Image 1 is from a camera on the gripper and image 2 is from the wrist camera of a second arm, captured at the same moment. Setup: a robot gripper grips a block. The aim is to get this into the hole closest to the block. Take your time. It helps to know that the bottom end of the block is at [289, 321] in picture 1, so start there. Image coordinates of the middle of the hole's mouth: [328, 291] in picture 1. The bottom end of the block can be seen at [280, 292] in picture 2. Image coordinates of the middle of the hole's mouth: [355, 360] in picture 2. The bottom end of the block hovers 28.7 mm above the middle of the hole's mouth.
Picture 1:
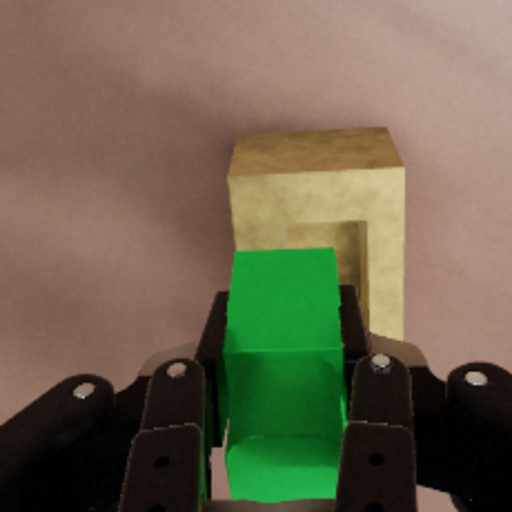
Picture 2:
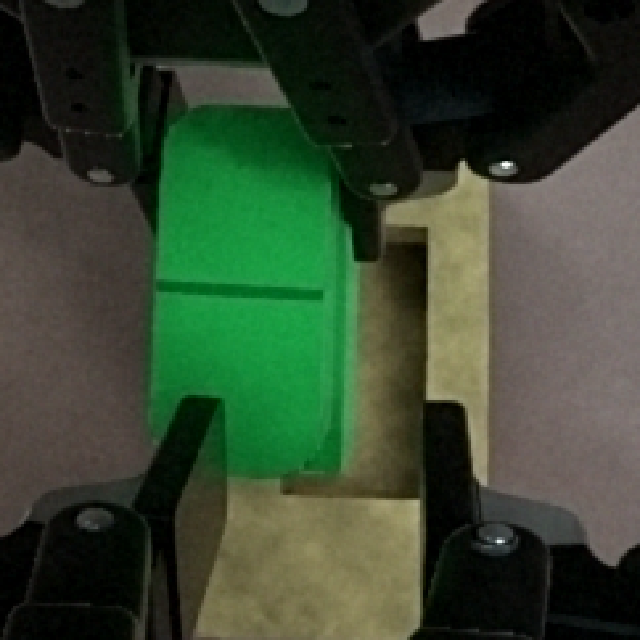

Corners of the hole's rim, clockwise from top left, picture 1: [282, 224], [367, 220], [370, 353], [292, 356]
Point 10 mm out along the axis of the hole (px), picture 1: [329, 310]
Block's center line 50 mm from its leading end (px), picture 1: [290, 486]
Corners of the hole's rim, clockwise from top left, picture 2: [290, 222], [429, 225], [425, 500], [280, 495]
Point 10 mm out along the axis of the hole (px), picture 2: [353, 359]
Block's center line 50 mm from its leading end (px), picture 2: [244, 291]
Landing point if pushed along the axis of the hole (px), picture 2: [295, 304]
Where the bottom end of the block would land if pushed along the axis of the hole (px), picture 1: [290, 266]
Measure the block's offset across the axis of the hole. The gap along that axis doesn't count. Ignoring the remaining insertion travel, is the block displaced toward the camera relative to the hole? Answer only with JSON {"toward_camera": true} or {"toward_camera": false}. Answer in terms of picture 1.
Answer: {"toward_camera": true}
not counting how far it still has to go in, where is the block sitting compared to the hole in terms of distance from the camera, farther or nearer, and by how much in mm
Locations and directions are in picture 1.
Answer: nearer, 12 mm
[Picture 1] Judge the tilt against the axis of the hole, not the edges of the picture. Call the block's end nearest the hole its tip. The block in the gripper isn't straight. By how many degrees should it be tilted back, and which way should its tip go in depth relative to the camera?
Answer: 5°, tip away from the camera
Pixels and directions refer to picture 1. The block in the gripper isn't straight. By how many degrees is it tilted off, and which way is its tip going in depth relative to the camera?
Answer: 5°, tip toward the camera
